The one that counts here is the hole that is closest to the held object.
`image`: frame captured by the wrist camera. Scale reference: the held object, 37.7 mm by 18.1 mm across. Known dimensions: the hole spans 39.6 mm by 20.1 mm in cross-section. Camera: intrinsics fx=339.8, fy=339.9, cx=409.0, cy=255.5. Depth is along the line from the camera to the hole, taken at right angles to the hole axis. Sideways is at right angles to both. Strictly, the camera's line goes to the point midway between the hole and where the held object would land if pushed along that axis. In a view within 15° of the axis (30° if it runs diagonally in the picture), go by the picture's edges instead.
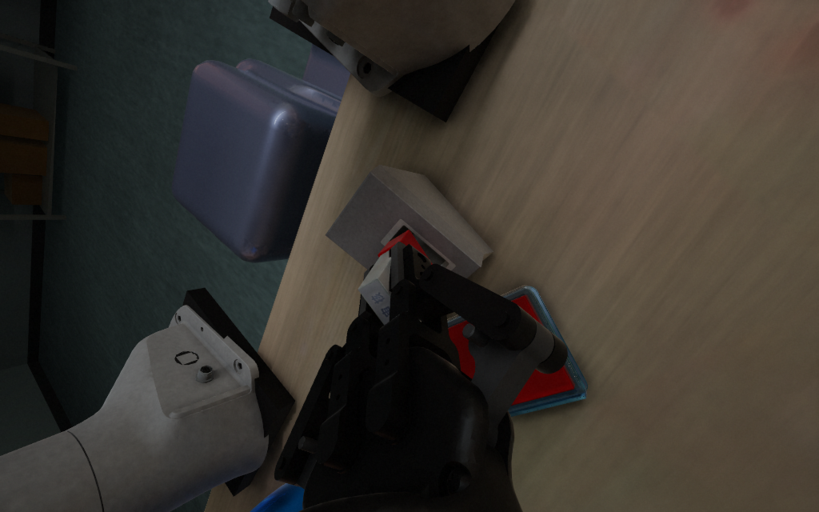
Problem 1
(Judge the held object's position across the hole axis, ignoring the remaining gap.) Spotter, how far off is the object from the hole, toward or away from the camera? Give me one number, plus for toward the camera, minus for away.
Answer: -2.0 mm

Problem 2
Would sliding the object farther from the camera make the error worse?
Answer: Yes

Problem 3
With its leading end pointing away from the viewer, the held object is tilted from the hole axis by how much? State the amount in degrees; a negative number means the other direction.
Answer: 8

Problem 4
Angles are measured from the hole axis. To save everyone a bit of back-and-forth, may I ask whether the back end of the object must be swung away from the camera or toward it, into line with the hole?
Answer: Away

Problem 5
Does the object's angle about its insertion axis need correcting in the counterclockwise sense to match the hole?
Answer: Yes.

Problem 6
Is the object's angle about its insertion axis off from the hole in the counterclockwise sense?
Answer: No.

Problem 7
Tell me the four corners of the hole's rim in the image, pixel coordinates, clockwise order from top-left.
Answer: (403, 224), (449, 263), (430, 281), (386, 244)

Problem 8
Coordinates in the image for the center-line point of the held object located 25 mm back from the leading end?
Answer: (405, 275)

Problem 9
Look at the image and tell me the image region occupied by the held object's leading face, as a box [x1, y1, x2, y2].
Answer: [387, 229, 441, 287]

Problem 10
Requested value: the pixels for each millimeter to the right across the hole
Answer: 1.5

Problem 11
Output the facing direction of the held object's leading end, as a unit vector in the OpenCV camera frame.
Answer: [0.22, -0.37, 0.90]

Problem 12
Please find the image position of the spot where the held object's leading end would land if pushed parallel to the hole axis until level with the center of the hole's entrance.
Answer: (416, 255)

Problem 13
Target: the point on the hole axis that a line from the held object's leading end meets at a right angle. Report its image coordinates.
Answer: (415, 257)
